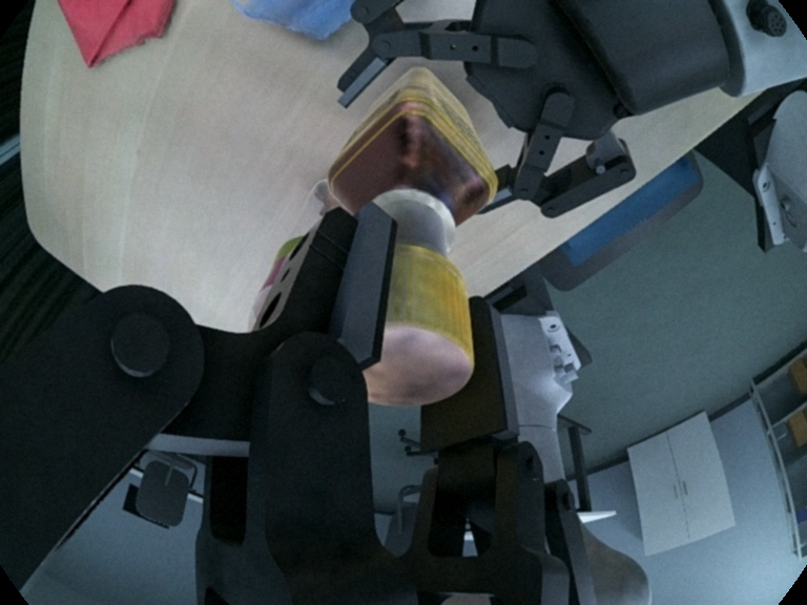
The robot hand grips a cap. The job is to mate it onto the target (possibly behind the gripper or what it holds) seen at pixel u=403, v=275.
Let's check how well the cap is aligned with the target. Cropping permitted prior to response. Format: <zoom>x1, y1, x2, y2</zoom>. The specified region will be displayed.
<zoom>250, 90, 540, 380</zoom>
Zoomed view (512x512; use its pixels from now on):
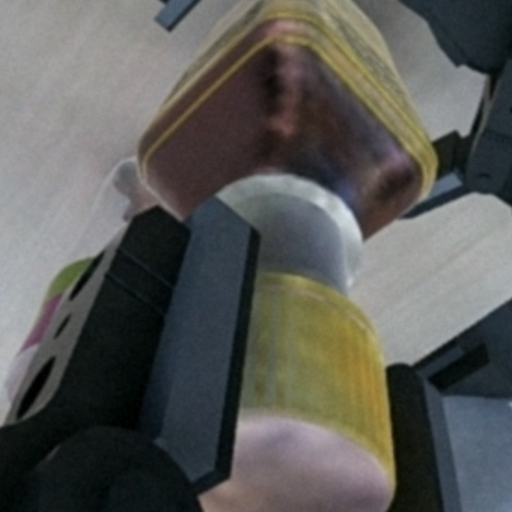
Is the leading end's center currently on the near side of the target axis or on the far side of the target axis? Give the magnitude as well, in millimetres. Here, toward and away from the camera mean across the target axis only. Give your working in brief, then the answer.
Leading end at (267, 365), target at (270, 327)
Gap along the axis ≈ 12.4 mm
Pushed straight on, it lands at (272, 308)
Its miss has a component of 19.2 px to the near side
Scale that way ≈ 4.83 px/mm
Offset = 19.2 / 4.83 = 4.0 mm
Final answer: 4.0 mm to the near side
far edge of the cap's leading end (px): (260, 436)
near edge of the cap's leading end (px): (275, 271)
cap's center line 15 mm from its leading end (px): (261, 451)
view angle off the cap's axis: 45°
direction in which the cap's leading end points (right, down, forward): [0.04, -0.72, 0.70]
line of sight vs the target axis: 42°
